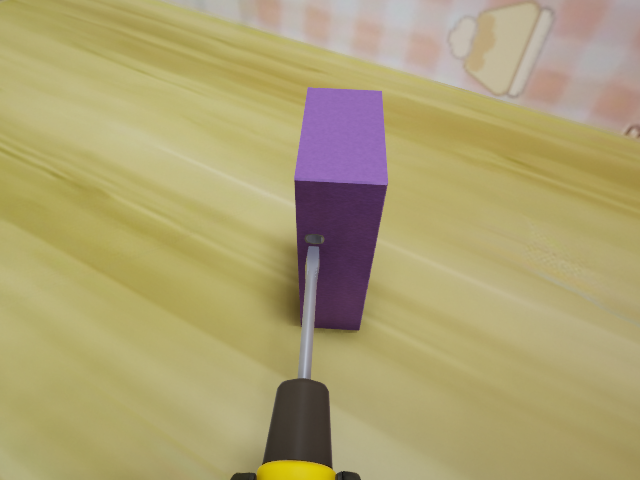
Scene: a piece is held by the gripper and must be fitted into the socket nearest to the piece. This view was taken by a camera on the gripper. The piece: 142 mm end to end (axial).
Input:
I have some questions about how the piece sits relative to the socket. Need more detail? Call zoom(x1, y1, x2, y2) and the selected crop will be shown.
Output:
zoom(220, 200, 360, 340)
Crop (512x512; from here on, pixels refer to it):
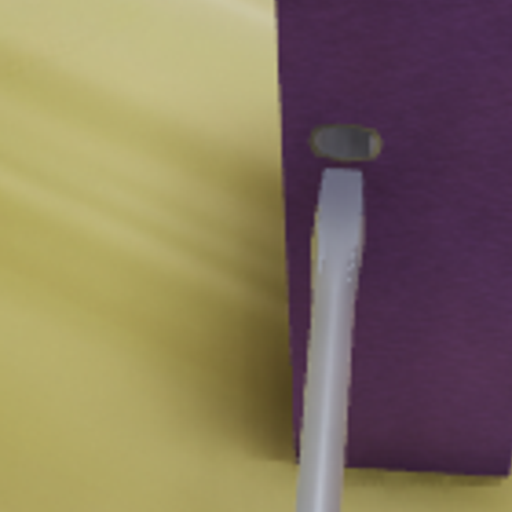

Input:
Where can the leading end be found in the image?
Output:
(343, 171)

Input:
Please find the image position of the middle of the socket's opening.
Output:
(345, 142)

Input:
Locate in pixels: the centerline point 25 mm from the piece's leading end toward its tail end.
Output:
(324, 418)

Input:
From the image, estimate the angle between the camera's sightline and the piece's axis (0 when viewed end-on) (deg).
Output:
50°

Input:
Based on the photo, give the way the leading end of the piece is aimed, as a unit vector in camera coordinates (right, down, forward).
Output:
[0.05, -0.75, 0.66]

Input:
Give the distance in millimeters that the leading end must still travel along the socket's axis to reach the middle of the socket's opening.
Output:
6.3 mm

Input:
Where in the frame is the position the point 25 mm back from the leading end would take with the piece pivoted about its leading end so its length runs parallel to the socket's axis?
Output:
(320, 423)

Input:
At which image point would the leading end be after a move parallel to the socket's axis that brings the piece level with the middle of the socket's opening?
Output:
(348, 117)

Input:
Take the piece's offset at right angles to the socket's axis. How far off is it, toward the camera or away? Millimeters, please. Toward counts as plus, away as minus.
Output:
+3.6 mm

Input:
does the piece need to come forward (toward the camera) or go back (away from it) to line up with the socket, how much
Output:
back, 3.6 mm

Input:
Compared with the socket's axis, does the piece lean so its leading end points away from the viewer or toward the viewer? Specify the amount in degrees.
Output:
away, 2°

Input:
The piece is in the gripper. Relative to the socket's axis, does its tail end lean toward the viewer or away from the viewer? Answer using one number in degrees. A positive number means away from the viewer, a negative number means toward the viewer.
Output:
-2

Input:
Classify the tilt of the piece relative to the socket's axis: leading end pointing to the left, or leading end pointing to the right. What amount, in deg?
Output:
left, 1°

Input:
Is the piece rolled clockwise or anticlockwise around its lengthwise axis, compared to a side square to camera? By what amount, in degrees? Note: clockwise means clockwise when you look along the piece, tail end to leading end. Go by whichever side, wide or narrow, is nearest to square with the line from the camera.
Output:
Can't tell exactly from this view: somewhere between 13° clockwise and 16° anticlockwise. I'd look again from closer, or from another side.
